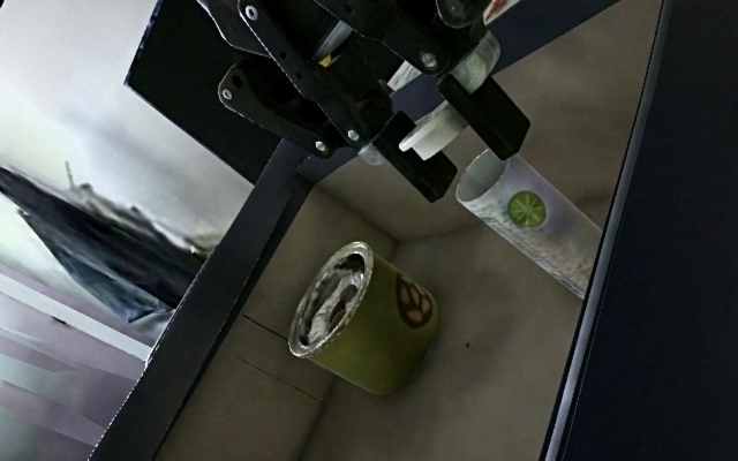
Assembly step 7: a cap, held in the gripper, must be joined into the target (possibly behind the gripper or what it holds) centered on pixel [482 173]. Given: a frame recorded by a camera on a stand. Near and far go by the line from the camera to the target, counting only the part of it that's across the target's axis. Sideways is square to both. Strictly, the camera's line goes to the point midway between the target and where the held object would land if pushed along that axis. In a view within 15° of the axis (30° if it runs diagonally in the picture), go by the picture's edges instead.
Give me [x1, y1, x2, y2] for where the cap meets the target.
[410, 80, 560, 230]
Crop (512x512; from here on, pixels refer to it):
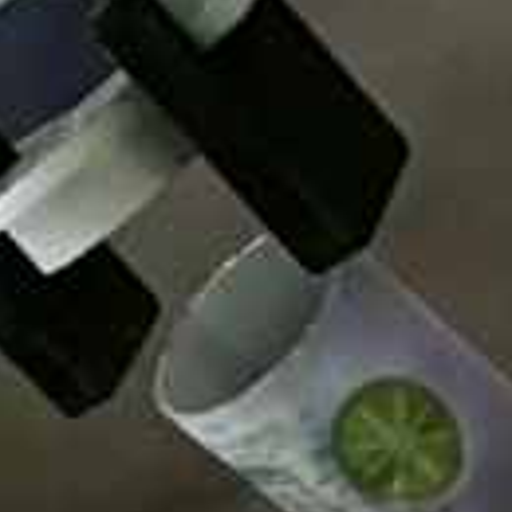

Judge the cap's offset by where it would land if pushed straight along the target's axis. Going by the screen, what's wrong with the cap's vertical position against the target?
It's high

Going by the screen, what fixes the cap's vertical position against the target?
Bring it lower

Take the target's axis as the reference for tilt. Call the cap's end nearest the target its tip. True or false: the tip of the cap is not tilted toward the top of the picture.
True

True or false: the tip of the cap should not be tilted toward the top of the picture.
False

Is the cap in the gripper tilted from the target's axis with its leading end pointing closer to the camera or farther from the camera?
Closer
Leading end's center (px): (134, 193)
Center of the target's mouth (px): (245, 319)
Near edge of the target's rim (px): (288, 356)
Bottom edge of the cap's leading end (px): (43, 272)
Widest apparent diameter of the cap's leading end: 245 px
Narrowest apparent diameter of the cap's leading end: 27 px
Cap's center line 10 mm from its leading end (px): (77, 127)
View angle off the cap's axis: 83 deg
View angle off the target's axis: 63 deg
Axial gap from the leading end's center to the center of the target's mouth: 21.4 mm
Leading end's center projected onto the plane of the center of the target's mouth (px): (262, 301)
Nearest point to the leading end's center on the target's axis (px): (118, 212)
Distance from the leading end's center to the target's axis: 2.8 mm
